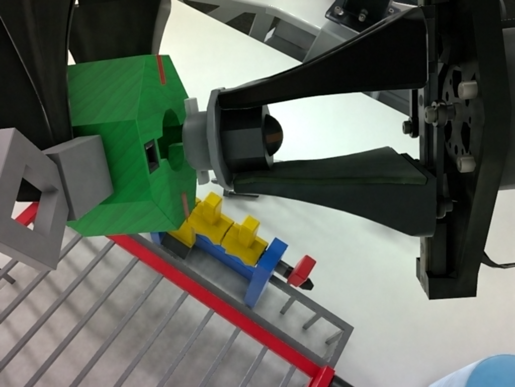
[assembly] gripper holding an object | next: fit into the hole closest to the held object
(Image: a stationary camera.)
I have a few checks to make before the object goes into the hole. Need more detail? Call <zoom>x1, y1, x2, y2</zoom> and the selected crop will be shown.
<zoom>90, 20, 310, 240</zoom>
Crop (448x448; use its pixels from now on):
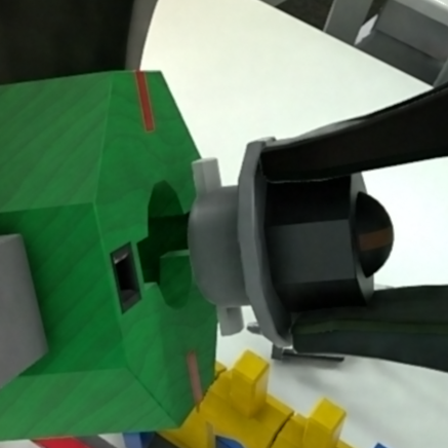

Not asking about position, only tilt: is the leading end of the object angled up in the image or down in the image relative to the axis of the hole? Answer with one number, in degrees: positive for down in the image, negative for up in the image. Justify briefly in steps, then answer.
Leading end at (206, 249)
30 mm back along its center line: (353, 235)
If it were straight, that would be at (354, 234)
The difference has a component of 1.3 px down in the image
At about 5.17 px/mm, that's 1.3 / 5.17 = 0.3 mm
Its tail end leans asin(0.3 / 30) = 1° that way, so its leading end points up in the image
So: -1

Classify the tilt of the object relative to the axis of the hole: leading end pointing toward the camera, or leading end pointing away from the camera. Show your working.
If it were straight, the object would be seen about 74° from end-on
It's seen about 71° from end-on
Its tail end leans 74 - 71 = 3° toward the camera, so its leading end points away from the camera
So: away

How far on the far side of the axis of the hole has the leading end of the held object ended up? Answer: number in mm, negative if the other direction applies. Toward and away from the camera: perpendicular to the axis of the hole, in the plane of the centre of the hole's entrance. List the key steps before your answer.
Leading end at (206, 249), hole at (170, 245)
Gap along the axis ≈ 5.8 mm
Pushed straight in, it lands at (179, 252)
Its miss has a component of 7.8 px away from the camera
Scale that way ≈ 1.55 px/mm
Offset = 7.8 / 1.55 = 5.0 mm
So: 5.0
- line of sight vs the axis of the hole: 72°
